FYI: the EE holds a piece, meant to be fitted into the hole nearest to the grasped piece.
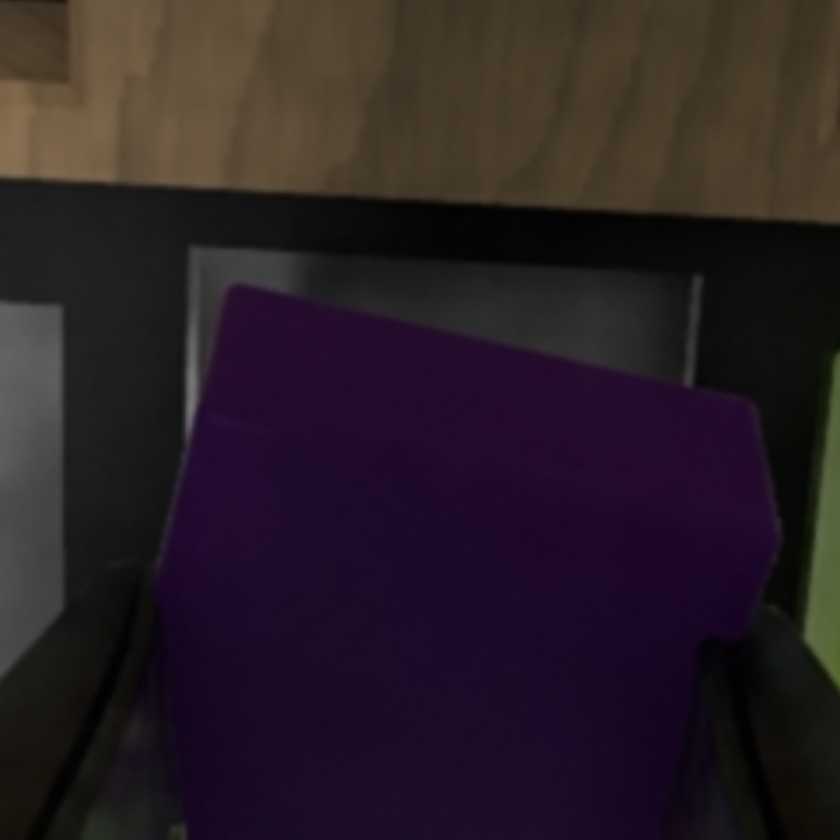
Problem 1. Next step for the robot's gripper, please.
Tilt the piece's tail end 8° towards the camera, pivoting on its leading end. Twist it 12° counterclockwise, as seen from its tail end. Move the piece 4.6 mm away from the camera. Then push it straight in.

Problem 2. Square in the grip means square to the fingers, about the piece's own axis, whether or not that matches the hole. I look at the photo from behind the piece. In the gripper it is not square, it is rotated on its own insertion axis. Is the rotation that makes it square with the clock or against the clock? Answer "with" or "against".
against

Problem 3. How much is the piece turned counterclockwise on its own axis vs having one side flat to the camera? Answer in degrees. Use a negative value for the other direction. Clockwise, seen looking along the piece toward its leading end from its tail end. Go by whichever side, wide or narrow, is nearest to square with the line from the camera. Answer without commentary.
-12
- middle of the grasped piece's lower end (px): (429, 547)
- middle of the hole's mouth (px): (433, 490)
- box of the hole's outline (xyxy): [181, 244, 704, 722]
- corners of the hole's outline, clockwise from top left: (186, 244), (704, 273), (665, 722), (181, 692)
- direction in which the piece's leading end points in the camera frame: [0.04, -0.41, 0.91]
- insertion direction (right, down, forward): [0.04, -0.27, 0.96]
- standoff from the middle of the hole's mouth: 13.9 mm
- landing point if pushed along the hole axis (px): (438, 421)
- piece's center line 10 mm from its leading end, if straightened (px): (421, 659)
